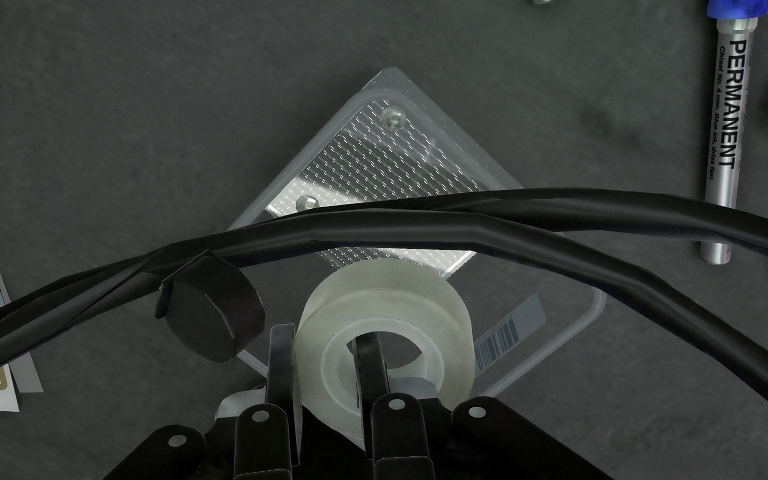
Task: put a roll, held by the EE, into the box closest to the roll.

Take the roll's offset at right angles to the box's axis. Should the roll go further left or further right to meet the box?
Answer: right
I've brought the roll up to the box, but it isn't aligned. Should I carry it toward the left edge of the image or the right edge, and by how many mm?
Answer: The right edge, 0.9 mm
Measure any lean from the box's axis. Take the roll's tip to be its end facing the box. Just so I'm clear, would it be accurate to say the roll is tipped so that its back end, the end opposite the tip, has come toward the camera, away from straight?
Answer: Yes
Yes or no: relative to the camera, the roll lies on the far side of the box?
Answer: Yes
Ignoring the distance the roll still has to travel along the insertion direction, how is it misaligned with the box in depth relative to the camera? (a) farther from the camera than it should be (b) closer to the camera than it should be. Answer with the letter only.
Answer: a
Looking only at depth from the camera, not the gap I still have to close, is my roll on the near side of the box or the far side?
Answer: It's on the far side.
